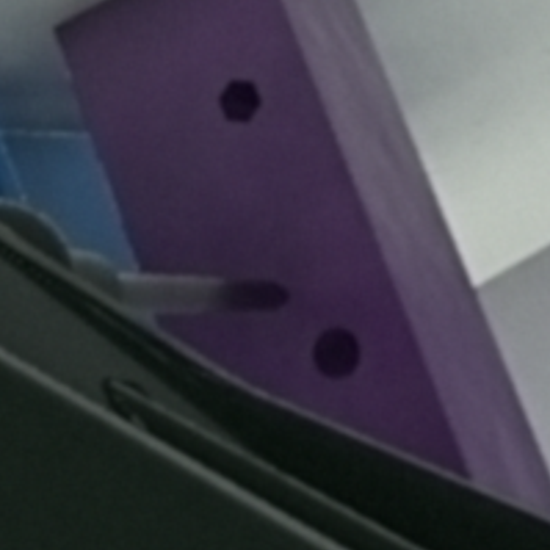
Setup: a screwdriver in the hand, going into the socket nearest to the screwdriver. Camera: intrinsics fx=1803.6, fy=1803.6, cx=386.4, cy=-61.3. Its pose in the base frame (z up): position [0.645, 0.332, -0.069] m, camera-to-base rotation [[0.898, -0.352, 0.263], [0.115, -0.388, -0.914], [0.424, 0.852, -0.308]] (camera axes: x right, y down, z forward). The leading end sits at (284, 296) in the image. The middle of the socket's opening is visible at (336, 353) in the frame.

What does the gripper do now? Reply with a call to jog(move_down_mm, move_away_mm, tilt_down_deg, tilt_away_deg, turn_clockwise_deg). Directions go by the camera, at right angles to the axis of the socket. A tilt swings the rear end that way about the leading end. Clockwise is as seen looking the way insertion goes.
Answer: jog(8.1, -6.1, 1, 4, 0)
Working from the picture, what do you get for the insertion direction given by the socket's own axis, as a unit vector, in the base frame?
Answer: [0.48, -0.88, 0.00]
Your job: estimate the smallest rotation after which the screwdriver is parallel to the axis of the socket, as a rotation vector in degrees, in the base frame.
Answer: [-1, 0, 4]
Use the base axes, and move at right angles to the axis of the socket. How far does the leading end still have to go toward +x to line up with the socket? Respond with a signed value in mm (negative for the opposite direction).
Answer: 2.3
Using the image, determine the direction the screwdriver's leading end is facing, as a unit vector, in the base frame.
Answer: [0.42, -0.91, -0.02]
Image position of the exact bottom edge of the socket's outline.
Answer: (338, 380)
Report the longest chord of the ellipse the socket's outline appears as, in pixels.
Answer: 53
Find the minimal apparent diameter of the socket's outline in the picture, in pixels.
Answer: 48
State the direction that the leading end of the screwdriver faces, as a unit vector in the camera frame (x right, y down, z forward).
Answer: [0.26, 0.19, 0.95]
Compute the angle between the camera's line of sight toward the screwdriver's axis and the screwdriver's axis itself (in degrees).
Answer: 18
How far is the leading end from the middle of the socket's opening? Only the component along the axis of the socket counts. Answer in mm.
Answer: 2.3 mm
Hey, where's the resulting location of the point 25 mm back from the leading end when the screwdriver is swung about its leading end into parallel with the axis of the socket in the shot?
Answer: (206, 299)
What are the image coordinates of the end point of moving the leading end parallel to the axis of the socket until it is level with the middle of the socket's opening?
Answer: (291, 296)
